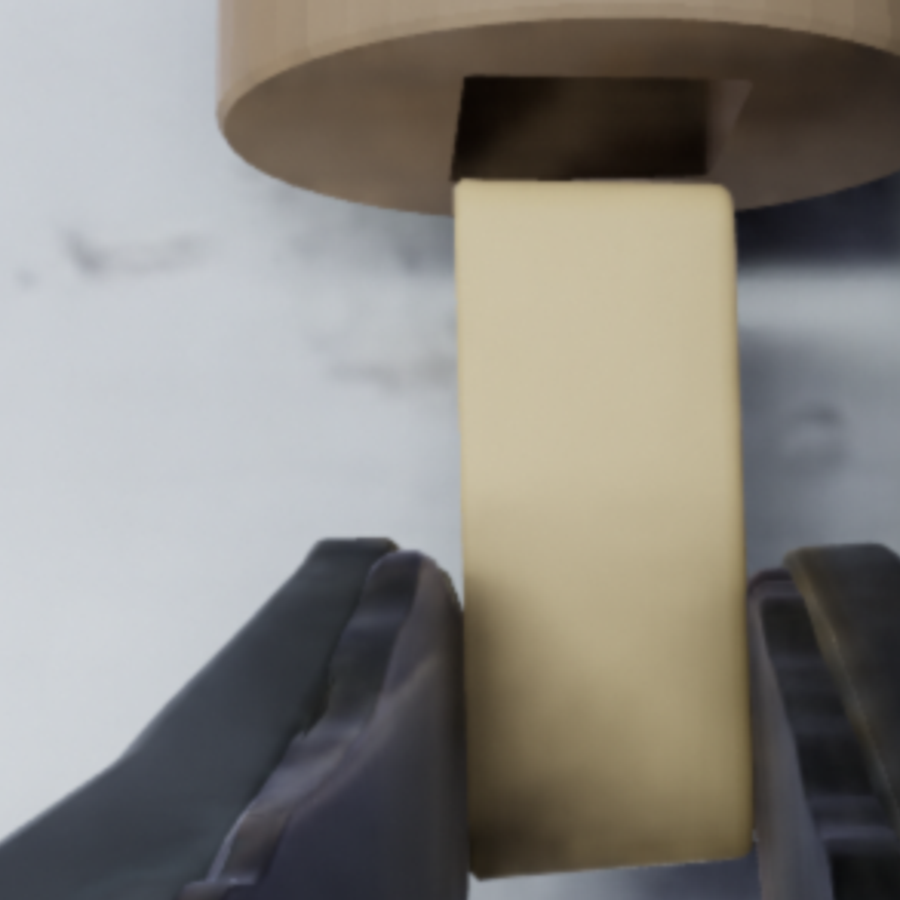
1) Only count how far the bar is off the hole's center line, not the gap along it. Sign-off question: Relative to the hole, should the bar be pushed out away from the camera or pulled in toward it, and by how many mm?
Out away from the camera, 2.1 mm
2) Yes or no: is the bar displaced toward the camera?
Yes
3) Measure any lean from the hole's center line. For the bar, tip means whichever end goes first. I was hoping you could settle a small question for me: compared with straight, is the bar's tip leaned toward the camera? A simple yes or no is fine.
Yes
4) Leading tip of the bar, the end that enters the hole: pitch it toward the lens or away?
Away
